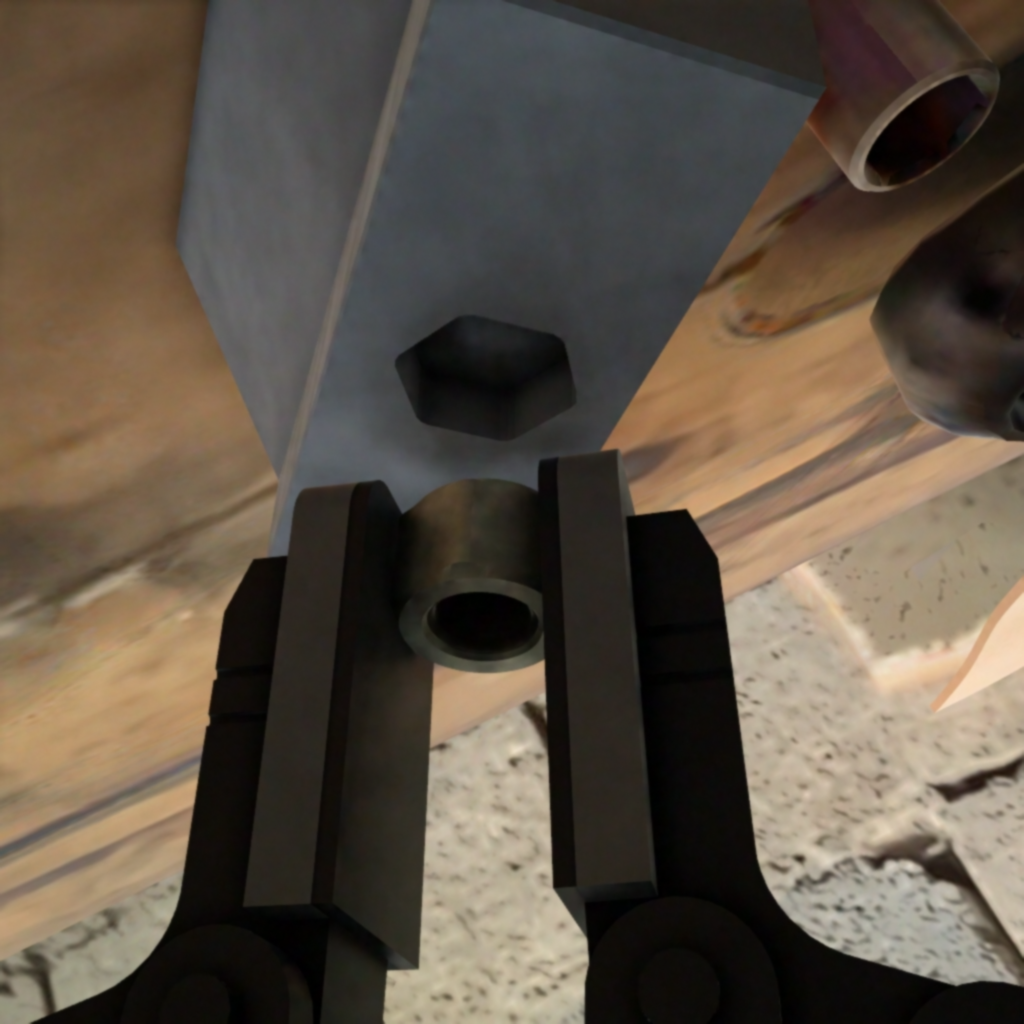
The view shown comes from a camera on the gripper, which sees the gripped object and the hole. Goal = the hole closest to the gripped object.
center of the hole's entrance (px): [487, 381]
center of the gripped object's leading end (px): [487, 530]
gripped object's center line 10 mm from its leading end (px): [482, 618]
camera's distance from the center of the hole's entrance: 11.2 cm
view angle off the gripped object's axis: 51°
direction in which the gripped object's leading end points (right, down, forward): [0.03, -0.76, 0.64]
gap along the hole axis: 11.0 mm
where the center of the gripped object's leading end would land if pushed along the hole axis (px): [491, 438]
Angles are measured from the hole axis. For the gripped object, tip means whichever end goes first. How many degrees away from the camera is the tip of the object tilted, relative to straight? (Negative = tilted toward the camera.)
4°
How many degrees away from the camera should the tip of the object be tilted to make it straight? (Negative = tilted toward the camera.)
-4°
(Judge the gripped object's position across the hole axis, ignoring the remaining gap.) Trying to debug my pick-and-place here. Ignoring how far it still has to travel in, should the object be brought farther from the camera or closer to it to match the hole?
Closer
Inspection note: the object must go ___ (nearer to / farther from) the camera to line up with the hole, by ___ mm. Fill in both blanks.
Nearer to, 8.4 mm
